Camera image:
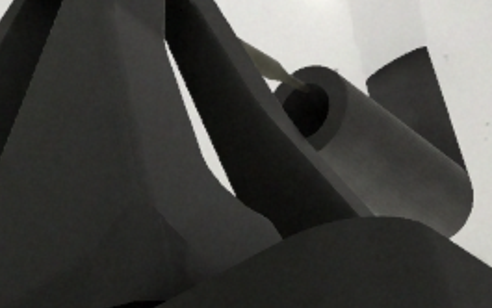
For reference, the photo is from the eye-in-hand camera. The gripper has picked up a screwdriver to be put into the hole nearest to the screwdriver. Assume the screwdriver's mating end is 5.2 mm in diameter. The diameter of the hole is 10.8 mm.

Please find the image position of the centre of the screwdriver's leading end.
(309, 91)
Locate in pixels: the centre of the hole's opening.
(304, 111)
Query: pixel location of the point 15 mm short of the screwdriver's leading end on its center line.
(261, 63)
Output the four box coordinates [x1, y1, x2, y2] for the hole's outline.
[279, 83, 329, 139]
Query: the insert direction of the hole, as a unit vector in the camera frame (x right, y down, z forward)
[0.61, 0.50, 0.62]
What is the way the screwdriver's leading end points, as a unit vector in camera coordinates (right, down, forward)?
[0.59, 0.42, 0.69]
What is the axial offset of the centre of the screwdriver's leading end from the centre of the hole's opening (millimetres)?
1.8 mm
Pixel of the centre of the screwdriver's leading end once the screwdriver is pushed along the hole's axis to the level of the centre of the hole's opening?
(314, 95)
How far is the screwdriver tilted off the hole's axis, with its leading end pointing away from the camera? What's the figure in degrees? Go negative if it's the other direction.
5
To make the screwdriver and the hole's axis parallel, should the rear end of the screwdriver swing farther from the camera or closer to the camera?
Farther
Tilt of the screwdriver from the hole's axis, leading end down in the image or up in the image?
Up
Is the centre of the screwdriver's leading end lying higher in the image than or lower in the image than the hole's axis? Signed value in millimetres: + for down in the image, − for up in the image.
-3.4
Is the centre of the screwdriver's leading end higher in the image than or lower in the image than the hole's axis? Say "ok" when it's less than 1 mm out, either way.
Higher
